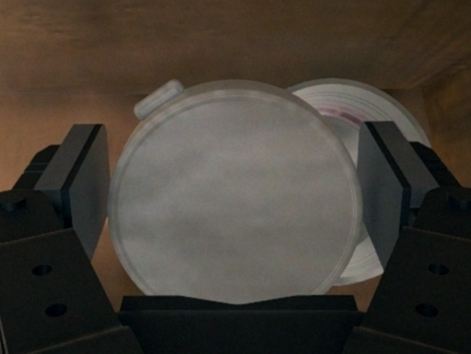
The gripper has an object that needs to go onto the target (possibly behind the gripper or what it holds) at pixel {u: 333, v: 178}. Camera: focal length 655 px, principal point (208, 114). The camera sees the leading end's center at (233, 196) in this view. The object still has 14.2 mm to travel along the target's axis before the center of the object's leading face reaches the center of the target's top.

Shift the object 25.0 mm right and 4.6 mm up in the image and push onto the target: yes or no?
No. Tilt the object's tail end 22.5° up in the image, pivoting on its leading end. Then make that move, and slide it straight on.
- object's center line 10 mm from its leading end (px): (234, 213)
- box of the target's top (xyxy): [231, 78, 438, 284]
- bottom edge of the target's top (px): (337, 284)
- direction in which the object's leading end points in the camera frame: [0.02, -0.24, 0.97]
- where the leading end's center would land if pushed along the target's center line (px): (233, 197)
